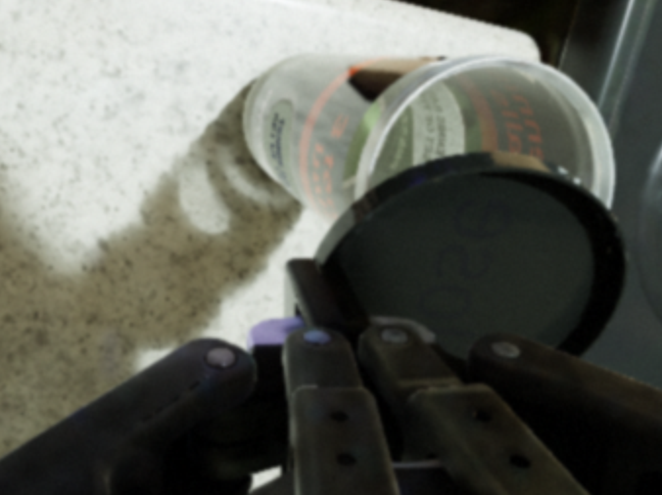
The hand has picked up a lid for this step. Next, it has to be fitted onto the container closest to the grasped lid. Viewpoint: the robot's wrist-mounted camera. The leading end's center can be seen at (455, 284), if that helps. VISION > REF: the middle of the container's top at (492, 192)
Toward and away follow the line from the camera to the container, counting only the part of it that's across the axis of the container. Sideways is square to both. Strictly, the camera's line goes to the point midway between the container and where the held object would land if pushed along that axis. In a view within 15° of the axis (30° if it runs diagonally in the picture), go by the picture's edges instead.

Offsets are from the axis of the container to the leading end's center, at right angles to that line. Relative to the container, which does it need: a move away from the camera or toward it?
away
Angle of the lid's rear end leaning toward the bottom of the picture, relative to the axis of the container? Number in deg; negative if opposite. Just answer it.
20
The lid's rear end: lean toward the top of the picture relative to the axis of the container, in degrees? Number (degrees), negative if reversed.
-20
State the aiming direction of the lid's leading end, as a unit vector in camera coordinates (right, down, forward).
[-0.04, -0.50, 0.87]
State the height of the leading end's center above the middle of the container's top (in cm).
2.1 cm
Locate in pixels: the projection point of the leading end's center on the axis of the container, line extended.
(536, 210)
